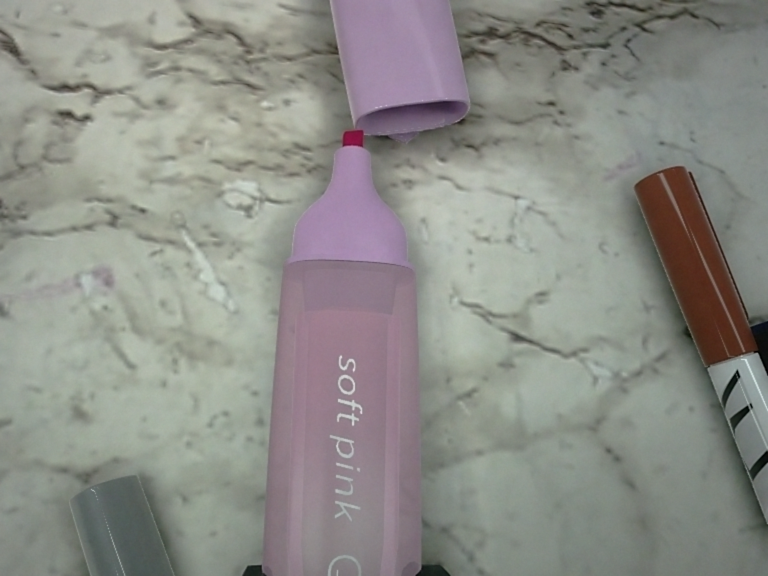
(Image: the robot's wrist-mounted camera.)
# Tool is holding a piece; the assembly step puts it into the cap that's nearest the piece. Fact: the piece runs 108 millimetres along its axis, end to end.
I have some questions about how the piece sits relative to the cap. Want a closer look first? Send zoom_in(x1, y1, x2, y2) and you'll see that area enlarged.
zoom_in(70, 0, 490, 420)
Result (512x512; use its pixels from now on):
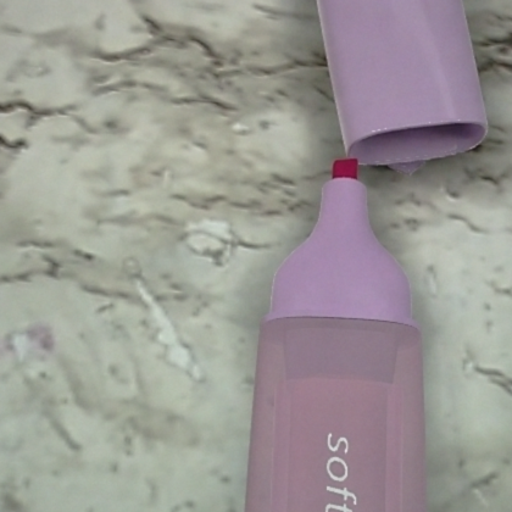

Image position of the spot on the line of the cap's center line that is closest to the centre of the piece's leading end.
[418, 146]

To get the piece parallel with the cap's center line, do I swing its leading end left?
Yes

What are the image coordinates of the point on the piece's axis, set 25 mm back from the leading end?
[341, 297]

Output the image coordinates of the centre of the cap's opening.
[417, 144]

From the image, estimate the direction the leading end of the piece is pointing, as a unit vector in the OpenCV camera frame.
[0.01, -0.94, 0.35]

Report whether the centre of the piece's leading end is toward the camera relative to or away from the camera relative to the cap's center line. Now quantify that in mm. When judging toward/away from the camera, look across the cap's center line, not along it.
Toward, 1.5 mm

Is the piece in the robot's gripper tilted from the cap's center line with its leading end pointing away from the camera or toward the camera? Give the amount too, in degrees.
Away, 10 degrees

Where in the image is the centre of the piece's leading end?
[345, 157]

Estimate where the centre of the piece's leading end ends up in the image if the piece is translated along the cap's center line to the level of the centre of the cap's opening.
[344, 155]

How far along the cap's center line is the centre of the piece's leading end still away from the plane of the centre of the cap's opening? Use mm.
0.5 mm
